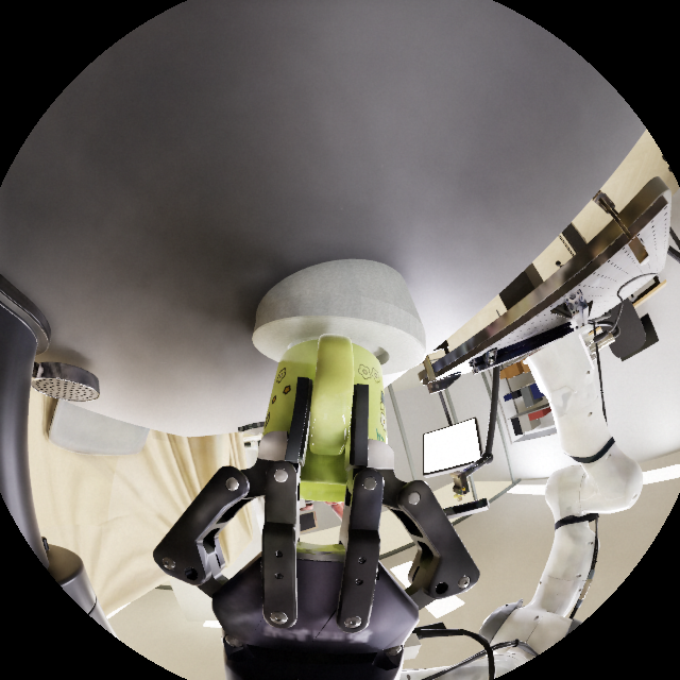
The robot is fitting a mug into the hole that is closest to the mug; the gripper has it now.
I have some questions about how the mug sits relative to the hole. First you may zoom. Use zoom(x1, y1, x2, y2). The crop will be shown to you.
zoom(210, 290, 460, 540)
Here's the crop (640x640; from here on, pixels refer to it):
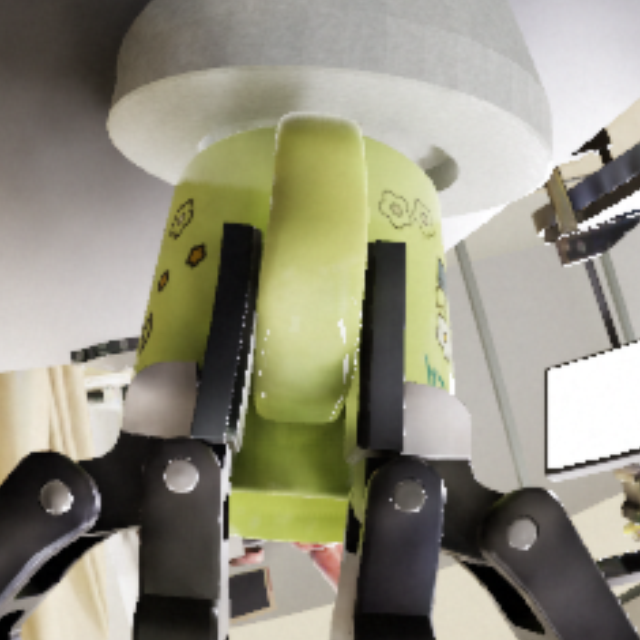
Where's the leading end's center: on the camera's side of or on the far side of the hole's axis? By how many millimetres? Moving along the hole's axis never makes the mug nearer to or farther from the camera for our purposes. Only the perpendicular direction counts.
Can't tell exactly from this view: probably between 18 mm to the camera's side and 5 mm to the camera's side. A closer look or another angle would help.
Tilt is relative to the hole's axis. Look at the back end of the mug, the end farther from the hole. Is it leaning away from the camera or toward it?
Toward it
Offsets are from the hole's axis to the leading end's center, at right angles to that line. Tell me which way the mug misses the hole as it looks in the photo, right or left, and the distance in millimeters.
Left, 6 millimeters
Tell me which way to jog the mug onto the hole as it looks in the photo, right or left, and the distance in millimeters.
Right, 6 millimeters
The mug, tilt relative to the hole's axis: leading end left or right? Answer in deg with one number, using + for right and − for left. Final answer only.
-1
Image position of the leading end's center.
(306, 212)
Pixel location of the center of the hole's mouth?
(327, 168)
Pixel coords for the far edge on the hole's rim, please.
(323, 202)
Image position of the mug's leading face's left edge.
(175, 200)
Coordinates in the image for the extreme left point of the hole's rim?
(198, 155)
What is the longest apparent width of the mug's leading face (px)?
263 px
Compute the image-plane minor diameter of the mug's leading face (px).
155 px
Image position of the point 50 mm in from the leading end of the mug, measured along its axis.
(295, 360)
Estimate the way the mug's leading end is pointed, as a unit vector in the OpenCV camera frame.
[0.04, -0.74, 0.68]
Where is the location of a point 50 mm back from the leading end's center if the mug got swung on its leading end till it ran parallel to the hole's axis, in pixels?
(290, 372)
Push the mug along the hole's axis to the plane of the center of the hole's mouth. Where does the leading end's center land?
(311, 159)
